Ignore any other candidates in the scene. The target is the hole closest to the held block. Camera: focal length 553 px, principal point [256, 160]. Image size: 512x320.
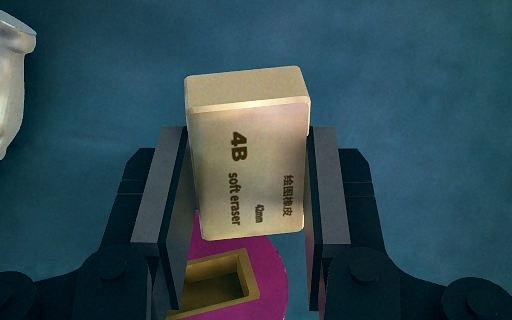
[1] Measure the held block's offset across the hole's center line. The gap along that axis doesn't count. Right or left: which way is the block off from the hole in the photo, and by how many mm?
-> Right, 15.0 mm
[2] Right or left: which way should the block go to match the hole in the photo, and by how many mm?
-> Left, 15.0 mm
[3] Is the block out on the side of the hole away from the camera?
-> Yes
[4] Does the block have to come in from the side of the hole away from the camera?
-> Yes
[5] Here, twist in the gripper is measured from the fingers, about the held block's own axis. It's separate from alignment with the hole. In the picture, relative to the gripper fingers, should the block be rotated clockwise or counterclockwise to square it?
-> It should be rotated clockwise.
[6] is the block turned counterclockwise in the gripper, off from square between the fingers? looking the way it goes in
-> yes
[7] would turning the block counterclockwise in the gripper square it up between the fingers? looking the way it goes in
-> no
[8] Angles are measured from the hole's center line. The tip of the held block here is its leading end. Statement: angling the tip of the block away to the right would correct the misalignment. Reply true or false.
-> false
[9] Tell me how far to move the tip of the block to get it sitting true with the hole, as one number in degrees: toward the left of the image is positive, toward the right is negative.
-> 4°
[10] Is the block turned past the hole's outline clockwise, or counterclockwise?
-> clockwise
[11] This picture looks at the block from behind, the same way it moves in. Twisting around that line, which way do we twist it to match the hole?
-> Counterclockwise.
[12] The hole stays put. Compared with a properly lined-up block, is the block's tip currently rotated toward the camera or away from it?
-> The tip is rotated 10° toward the camera.
